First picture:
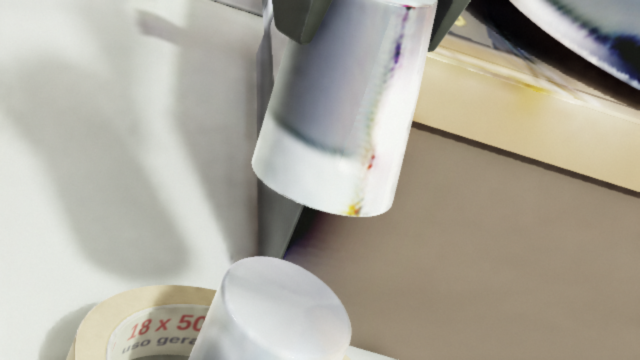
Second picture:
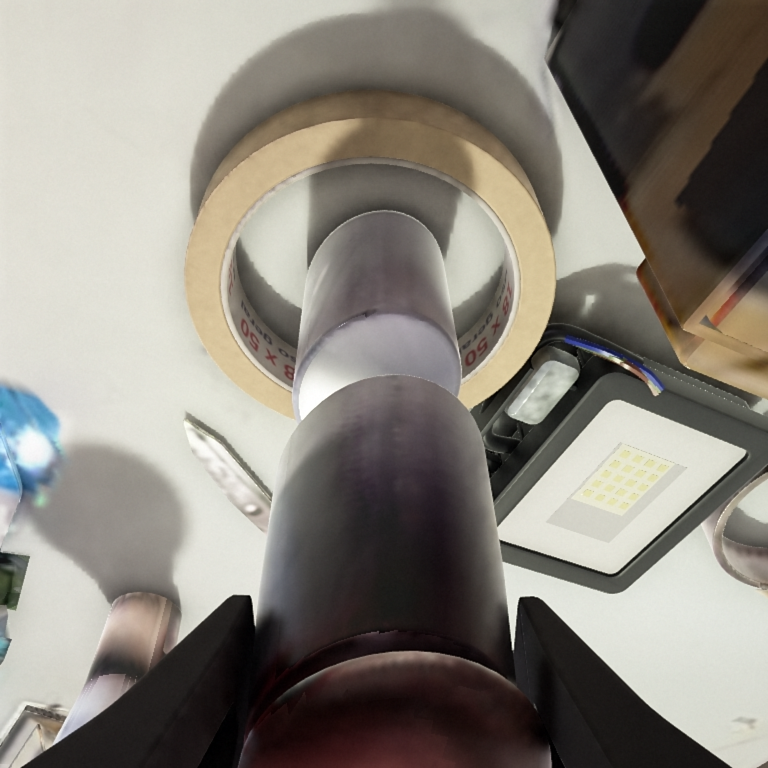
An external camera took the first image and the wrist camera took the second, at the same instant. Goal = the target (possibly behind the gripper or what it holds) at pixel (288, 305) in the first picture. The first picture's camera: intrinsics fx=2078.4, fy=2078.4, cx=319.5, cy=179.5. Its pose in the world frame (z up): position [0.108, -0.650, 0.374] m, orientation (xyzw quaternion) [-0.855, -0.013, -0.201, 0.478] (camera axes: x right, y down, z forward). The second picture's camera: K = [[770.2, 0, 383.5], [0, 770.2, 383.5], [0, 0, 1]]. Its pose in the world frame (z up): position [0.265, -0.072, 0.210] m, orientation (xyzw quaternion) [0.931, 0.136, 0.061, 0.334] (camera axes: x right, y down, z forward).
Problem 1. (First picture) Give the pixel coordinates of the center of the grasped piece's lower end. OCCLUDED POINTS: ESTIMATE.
(321, 182)
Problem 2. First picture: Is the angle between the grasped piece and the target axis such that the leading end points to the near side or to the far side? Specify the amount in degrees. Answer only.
near side, 9 deg
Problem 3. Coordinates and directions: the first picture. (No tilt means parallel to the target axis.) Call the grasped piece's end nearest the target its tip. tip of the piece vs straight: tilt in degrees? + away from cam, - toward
-9°
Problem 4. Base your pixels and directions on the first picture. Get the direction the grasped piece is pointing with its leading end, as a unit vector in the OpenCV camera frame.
[-0.24, 0.92, 0.31]
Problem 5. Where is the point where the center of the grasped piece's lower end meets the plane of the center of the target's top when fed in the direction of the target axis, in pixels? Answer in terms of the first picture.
(275, 286)
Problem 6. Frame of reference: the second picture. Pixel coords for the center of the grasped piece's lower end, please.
(378, 486)
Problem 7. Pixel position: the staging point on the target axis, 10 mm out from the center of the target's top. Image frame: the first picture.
(300, 277)
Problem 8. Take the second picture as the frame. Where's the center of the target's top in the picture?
(376, 396)
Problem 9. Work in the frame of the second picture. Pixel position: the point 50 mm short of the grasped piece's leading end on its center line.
(379, 696)
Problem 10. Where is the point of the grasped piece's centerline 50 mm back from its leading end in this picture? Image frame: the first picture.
(366, 11)
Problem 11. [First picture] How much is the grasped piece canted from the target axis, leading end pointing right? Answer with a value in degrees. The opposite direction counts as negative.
9
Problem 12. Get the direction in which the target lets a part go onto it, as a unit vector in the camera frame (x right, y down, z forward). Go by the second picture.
[-0.02, -0.64, 0.77]
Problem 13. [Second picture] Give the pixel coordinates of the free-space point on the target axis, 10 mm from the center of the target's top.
(376, 424)
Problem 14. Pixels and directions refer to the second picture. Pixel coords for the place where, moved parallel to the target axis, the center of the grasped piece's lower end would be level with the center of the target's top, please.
(376, 368)
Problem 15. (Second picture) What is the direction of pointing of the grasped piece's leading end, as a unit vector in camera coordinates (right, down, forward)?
[-0.01, -0.45, 0.89]
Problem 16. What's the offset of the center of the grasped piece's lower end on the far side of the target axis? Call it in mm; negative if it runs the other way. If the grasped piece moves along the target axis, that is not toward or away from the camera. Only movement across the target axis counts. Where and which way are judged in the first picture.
7
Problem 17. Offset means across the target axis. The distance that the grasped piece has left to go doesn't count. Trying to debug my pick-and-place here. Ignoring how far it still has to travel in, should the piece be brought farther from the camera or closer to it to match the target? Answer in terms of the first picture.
Closer
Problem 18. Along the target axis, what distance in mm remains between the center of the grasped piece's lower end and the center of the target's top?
37 mm
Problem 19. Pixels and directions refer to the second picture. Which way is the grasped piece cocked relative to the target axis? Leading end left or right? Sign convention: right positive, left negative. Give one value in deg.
1
